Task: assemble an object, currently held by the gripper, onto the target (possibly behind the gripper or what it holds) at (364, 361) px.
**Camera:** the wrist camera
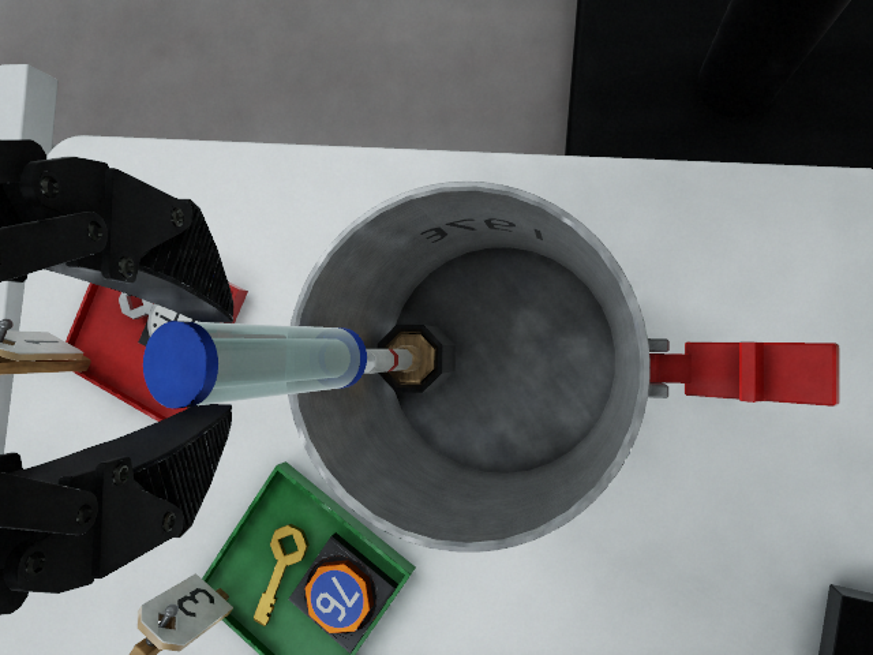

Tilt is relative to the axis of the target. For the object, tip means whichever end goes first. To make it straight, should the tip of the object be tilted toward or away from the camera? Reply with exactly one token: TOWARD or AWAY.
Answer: AWAY

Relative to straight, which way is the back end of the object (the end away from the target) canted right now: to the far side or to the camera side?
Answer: Far side

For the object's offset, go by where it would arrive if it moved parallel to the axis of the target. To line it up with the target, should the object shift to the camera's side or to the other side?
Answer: the camera's side

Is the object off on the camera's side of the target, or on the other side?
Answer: the other side

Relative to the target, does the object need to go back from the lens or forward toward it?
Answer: Forward toward the lens, 5.9 mm.

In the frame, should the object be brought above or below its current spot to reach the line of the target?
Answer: Below
